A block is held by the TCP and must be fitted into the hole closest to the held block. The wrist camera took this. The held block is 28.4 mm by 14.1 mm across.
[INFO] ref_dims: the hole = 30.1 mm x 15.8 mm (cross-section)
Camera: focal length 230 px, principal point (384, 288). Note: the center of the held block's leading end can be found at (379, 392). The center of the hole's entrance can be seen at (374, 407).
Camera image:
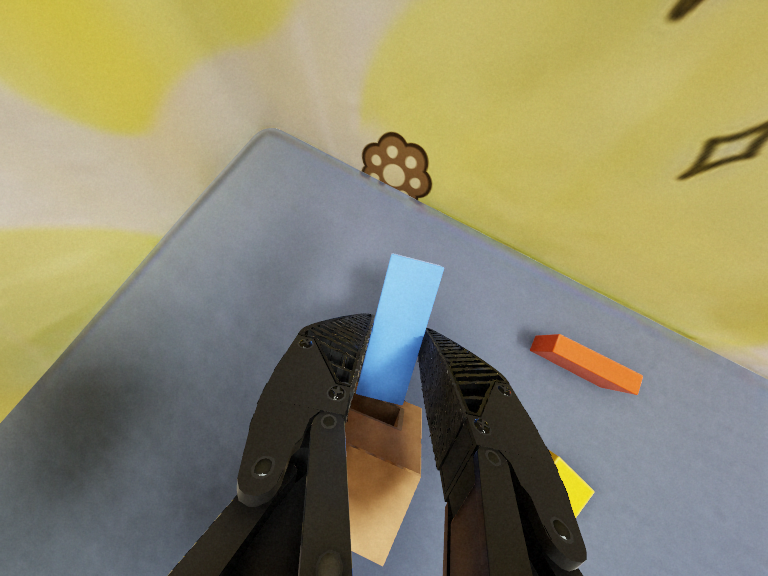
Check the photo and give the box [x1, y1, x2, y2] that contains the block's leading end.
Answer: [355, 380, 402, 406]
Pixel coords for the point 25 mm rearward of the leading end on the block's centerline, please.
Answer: (389, 356)
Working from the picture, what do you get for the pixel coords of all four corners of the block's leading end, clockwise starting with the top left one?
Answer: (358, 380), (401, 391), (402, 406), (355, 394)
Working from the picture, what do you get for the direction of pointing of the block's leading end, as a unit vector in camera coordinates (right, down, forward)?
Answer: [-0.24, 0.95, 0.19]
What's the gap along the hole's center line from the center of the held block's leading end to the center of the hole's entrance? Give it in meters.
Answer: 0.005 m
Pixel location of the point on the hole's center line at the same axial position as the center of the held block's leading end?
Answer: (377, 400)
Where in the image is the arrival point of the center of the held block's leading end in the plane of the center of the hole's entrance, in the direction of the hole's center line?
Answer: (377, 399)
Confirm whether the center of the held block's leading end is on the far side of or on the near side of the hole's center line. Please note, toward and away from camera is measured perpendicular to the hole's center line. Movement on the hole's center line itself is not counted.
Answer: far side
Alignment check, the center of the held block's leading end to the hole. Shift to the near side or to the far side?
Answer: near side
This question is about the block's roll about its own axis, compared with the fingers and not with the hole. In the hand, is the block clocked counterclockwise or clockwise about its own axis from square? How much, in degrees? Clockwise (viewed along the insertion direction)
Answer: 2° clockwise
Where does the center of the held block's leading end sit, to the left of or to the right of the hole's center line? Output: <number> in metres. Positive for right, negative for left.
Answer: 0.000
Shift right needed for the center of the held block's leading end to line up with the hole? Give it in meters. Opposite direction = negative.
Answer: 0.000
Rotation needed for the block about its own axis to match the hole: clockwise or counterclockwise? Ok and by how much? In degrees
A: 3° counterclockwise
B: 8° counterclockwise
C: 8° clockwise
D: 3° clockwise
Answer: C
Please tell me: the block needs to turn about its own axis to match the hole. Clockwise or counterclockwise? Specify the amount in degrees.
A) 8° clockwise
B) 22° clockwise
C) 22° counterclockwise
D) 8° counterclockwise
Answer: A
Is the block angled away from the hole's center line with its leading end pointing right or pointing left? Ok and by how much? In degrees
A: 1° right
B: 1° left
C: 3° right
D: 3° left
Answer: C
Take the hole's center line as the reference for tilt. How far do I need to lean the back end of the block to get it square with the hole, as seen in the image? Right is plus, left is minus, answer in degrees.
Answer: 3°
